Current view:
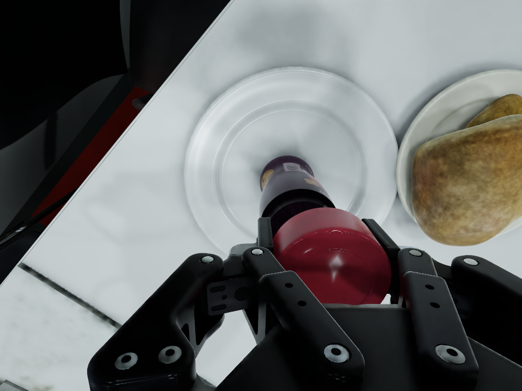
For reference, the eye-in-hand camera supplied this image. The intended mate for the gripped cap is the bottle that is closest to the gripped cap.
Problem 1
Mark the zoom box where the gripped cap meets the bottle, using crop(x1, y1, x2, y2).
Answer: crop(230, 180, 410, 360)
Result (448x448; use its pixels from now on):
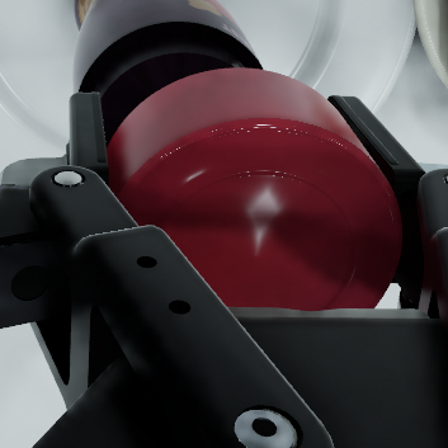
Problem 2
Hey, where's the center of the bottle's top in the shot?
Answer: (179, 136)
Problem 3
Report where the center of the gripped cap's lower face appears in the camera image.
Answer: (228, 186)
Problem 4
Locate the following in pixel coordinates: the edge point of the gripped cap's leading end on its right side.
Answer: (357, 149)
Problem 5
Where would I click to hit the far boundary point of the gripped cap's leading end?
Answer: (260, 288)
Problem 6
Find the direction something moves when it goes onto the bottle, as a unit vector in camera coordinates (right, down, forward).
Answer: [-0.01, -0.34, 0.94]
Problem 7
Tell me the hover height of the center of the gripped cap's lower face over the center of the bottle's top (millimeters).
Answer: 33.9
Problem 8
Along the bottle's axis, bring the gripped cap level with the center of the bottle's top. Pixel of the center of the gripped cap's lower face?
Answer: (200, 111)
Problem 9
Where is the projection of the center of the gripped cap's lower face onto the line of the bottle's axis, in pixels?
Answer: (202, 216)
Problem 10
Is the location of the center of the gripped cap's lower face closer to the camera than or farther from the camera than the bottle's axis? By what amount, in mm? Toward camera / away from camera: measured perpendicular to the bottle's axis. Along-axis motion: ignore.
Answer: 4.6 mm closer
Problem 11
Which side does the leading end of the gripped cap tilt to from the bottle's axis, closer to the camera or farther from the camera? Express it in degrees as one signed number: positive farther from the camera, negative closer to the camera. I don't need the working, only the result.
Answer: -1.2
